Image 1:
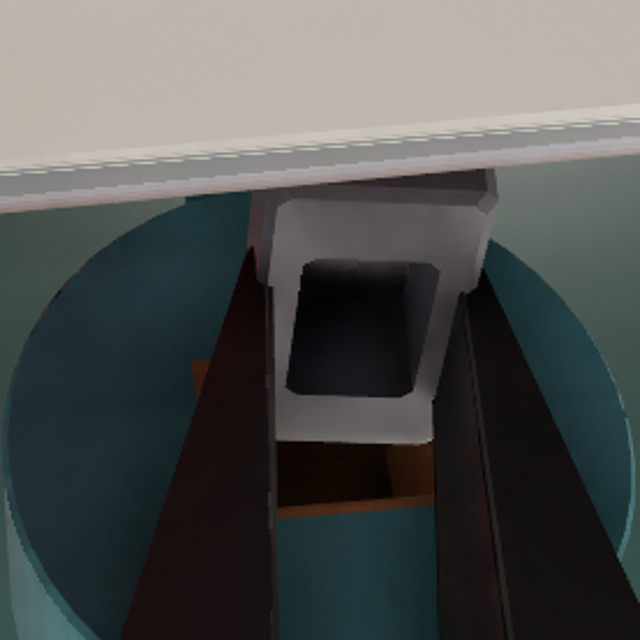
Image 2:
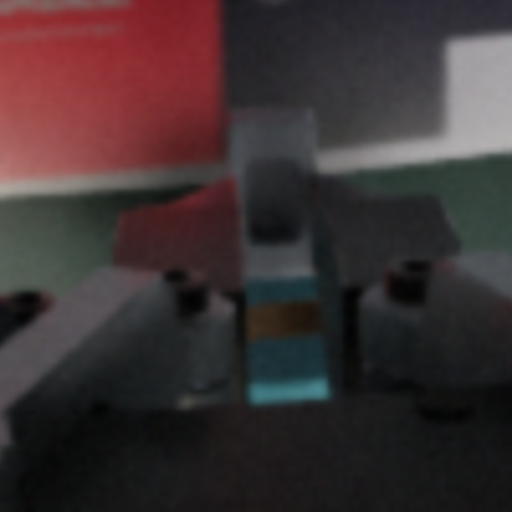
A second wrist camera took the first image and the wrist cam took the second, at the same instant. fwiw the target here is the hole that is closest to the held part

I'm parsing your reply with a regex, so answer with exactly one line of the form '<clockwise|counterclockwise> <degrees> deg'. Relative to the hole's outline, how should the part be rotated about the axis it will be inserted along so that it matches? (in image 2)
counterclockwise 7 deg
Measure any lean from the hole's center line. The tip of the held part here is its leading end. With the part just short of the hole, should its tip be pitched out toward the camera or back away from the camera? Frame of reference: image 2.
Back away from the camera
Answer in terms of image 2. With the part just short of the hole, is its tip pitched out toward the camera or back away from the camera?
Out toward the camera
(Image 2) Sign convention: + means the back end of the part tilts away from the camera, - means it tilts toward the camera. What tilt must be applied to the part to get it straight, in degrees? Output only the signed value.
-4
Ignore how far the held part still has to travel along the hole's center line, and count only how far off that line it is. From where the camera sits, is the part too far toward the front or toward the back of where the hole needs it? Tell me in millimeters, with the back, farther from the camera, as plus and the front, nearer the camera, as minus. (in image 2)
-1.9 mm
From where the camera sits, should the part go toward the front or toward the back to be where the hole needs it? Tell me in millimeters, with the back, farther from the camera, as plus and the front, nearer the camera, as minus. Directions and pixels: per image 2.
+1.9 mm
